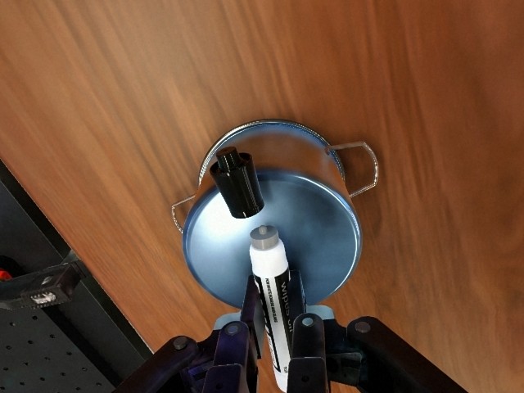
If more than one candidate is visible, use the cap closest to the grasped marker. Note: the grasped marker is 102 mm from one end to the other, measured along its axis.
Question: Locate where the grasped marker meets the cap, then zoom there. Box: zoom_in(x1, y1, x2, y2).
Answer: zoom_in(170, 160, 330, 320)
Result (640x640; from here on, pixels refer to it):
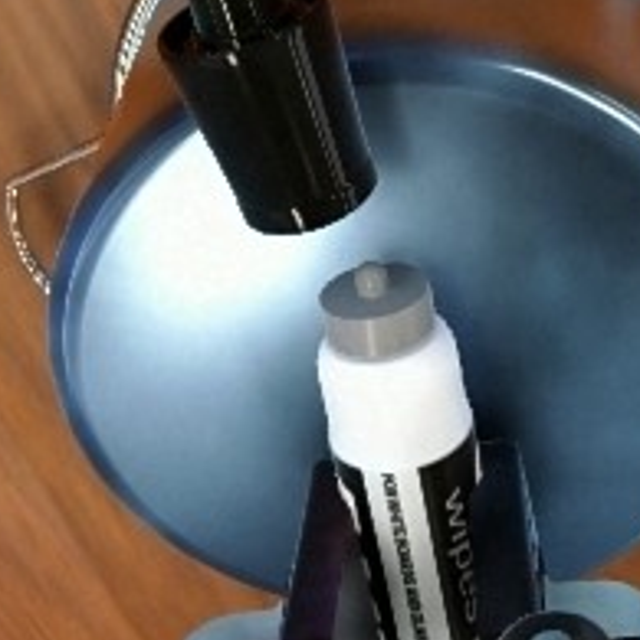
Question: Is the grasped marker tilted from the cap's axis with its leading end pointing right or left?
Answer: Right
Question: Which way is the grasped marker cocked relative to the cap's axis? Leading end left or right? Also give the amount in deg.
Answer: 8.2 degrees right
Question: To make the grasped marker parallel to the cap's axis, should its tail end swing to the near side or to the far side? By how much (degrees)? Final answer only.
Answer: 3.5 degrees to the far side
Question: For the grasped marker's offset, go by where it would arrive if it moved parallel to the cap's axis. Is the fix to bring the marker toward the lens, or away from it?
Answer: Toward the lens, 2 mm.
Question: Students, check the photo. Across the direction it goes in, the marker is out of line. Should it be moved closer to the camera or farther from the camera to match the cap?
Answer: Closer
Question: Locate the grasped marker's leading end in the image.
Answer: [368, 261]
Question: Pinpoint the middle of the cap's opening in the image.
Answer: [310, 195]
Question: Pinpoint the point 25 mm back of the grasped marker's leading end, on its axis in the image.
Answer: [403, 440]
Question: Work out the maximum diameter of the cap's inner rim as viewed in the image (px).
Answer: 130
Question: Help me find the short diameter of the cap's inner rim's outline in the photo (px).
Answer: 62
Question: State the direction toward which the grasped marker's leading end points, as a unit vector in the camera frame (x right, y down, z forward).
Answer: [-0.17, -0.90, -0.40]
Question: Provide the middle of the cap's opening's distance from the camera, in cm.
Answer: 15.7 cm
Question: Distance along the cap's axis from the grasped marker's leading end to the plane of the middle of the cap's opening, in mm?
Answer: 12 mm
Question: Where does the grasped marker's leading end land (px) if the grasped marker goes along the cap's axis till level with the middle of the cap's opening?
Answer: [337, 177]
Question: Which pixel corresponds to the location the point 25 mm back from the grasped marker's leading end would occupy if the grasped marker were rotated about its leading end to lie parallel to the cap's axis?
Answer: [428, 423]
